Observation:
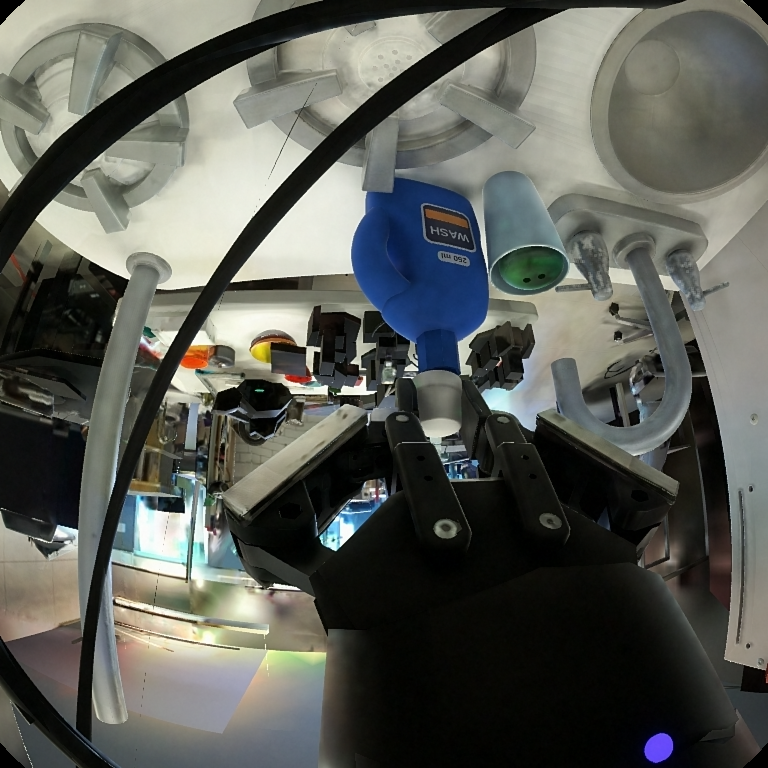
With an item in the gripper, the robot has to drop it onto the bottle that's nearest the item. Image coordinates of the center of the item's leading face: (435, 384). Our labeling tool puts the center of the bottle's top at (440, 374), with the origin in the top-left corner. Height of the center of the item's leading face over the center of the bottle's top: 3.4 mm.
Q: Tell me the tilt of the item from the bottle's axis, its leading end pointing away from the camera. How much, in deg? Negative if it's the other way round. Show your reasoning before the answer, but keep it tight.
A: If it were straight, the item would be seen about 70° from end-on
It's seen about 58° from end-on
Its rear end leans 70 - 58 = 12° nearer to the camera, so its leading end points further from the camera
=> 12
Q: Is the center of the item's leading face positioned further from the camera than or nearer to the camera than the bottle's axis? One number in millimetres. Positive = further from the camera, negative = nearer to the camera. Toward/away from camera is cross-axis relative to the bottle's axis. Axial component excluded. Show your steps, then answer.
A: Leading end at (435, 384), bottle at (440, 374)
Gap along the axis ≈ 3.4 mm
Pushed straight on, it lands at (434, 377)
Its miss has a component of 3.1 px further from the camera
Scale that way ≈ 0.76 px/mm
Offset = 3.1 / 0.76 = 4.1 mm
=> 4.1
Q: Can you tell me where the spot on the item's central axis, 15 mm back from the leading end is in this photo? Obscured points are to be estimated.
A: (437, 412)
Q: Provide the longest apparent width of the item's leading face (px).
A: 53
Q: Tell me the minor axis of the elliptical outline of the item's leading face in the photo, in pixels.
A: 28
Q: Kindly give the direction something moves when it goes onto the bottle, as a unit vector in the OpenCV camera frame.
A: [-0.02, -0.94, 0.34]
